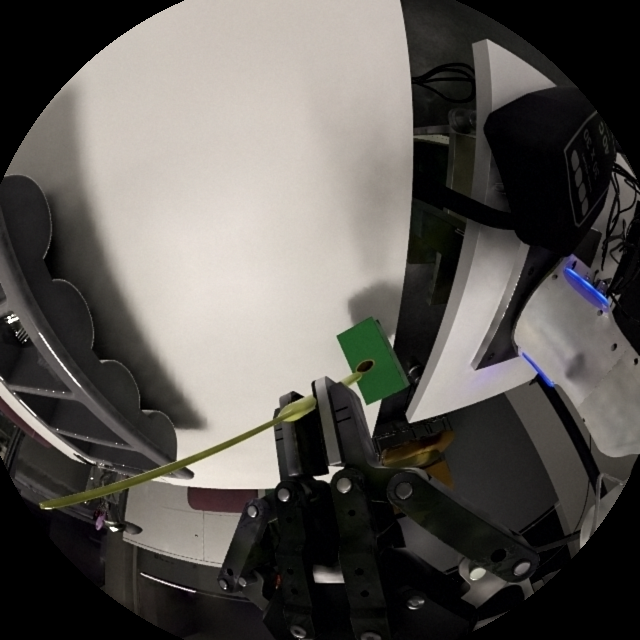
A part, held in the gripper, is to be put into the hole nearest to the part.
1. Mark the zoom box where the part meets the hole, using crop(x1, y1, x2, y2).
crop(320, 330, 420, 430)
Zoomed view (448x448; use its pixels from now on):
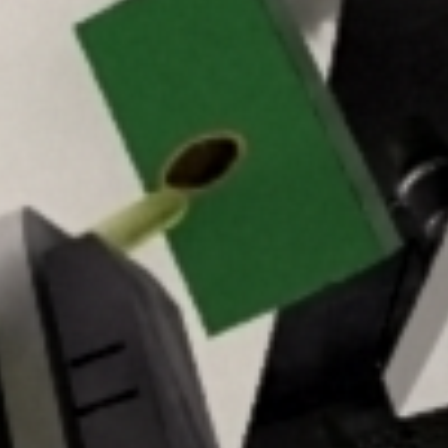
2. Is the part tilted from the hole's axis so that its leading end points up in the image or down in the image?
up
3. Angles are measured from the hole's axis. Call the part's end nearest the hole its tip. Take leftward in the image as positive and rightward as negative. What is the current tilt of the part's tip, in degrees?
3°
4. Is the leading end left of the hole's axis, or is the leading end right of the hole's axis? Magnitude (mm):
0.1 mm right
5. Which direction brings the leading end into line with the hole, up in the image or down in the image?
up
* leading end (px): [160, 210]
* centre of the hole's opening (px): [201, 163]
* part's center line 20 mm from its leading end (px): [130, 227]
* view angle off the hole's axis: 14°
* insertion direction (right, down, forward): [0.42, 0.21, 0.88]
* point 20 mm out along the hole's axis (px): [174, 160]
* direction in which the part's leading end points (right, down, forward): [0.37, 0.09, 0.92]
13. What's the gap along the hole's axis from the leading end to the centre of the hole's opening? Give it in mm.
Hard to tell when looking along the axis: about 13 to 36 mm. A side view would help.
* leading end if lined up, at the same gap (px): [159, 158]
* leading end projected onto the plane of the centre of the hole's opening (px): [202, 208]
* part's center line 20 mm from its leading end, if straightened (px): [123, 211]
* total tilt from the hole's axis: 8°
